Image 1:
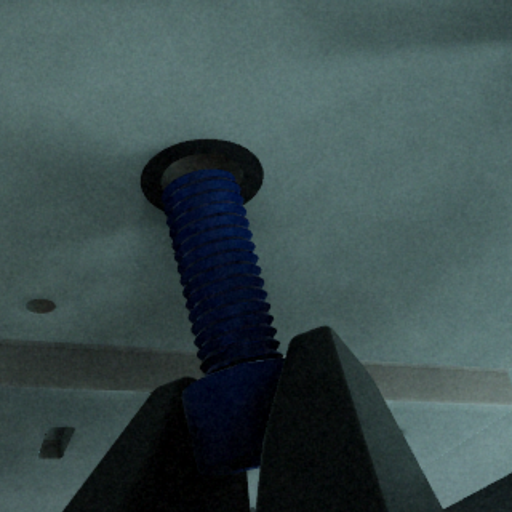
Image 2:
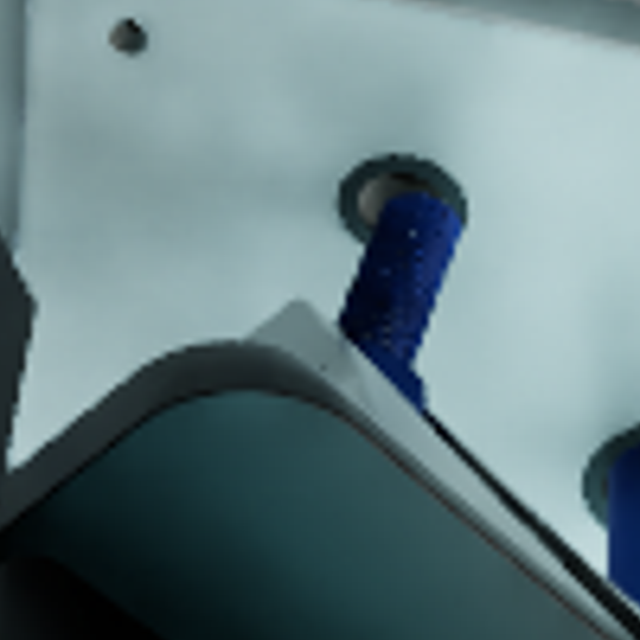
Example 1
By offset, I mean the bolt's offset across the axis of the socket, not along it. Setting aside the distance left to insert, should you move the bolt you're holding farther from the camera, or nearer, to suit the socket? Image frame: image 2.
Farther

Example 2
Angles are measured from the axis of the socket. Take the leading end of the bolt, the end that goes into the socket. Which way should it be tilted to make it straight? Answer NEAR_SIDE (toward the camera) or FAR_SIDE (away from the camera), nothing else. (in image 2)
FAR_SIDE

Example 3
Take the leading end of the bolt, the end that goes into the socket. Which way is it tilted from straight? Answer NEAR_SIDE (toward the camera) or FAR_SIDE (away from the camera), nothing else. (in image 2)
NEAR_SIDE

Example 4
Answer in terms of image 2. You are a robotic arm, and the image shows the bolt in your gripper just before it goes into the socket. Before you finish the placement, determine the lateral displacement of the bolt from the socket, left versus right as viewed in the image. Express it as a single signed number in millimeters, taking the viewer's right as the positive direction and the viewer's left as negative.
+2 mm

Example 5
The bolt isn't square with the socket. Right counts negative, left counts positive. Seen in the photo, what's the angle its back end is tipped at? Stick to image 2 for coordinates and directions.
9°

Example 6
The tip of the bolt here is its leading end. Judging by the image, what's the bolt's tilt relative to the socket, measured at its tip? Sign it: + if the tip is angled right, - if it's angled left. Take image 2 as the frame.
9°

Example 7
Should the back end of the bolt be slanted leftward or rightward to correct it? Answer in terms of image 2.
It should be slanted rightward.
